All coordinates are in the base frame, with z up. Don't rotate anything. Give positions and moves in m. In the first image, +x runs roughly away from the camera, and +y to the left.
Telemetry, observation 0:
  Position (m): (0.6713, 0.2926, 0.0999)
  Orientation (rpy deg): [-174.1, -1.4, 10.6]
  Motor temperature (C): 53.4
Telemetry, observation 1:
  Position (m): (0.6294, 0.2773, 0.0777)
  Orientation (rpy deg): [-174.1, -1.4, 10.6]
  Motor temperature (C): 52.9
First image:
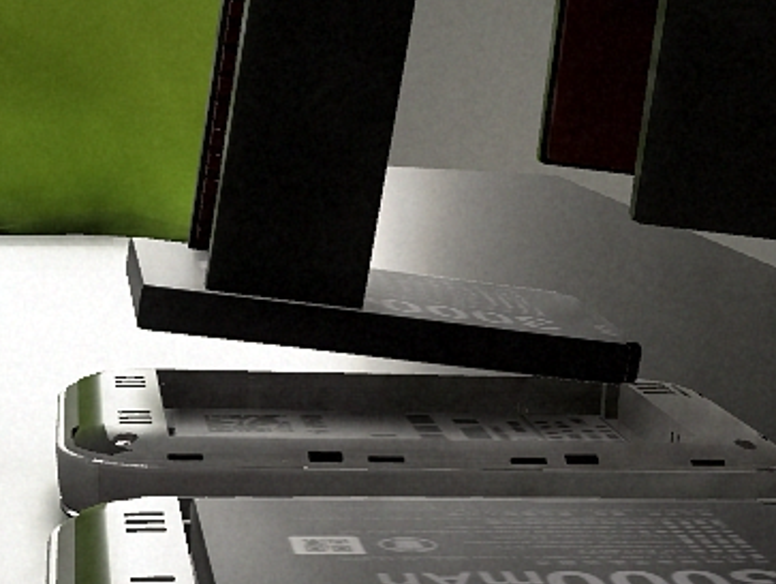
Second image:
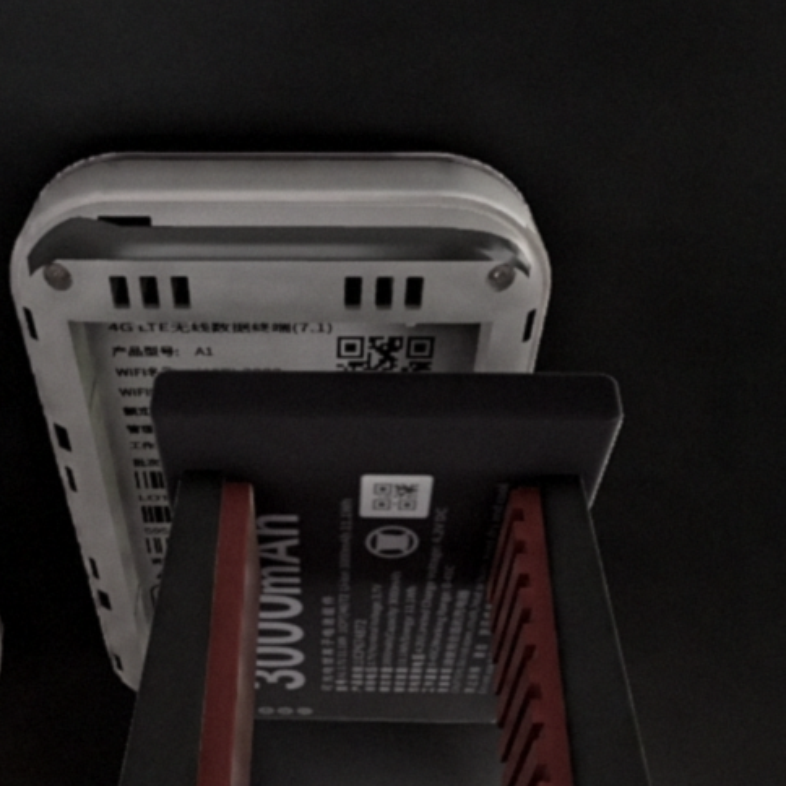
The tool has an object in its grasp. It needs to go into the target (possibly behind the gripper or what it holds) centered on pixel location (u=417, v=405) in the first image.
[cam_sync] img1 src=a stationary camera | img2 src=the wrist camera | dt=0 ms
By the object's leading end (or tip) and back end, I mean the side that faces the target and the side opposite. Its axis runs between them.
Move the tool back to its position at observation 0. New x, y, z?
(0.6713, 0.2926, 0.0999)
